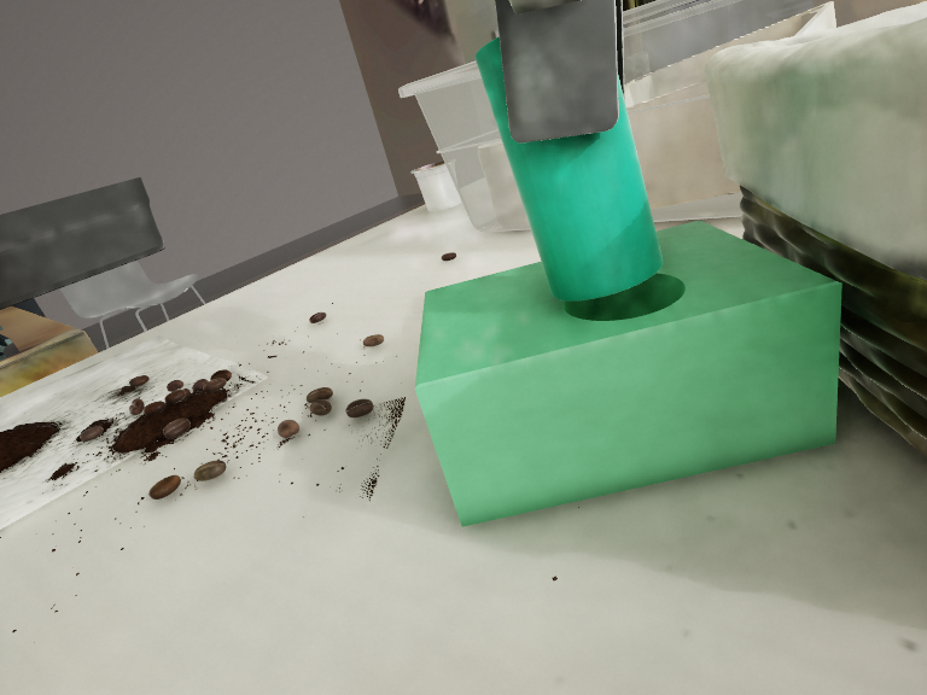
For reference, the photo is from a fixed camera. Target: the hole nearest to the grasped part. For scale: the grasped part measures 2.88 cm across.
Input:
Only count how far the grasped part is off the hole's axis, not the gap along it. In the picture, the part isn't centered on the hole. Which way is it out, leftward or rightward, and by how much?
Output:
Leftward, 3.3 mm
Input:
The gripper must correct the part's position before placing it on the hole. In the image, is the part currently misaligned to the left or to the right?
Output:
To the left
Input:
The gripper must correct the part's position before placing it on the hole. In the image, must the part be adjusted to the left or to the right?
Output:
To the right
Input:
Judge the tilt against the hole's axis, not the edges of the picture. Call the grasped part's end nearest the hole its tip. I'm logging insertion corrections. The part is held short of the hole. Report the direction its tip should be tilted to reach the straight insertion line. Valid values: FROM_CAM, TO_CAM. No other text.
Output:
FROM_CAM
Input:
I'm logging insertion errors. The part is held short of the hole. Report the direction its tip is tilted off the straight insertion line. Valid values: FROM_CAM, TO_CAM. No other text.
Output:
TO_CAM
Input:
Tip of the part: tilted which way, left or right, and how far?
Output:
7° to the right
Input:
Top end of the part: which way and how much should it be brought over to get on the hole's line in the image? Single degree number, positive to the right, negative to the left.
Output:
7°
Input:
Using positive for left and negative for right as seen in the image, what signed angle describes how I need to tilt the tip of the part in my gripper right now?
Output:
7°
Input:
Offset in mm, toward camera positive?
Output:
-3.9 mm
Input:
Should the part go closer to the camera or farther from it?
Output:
Closer
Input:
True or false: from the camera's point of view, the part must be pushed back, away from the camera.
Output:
False
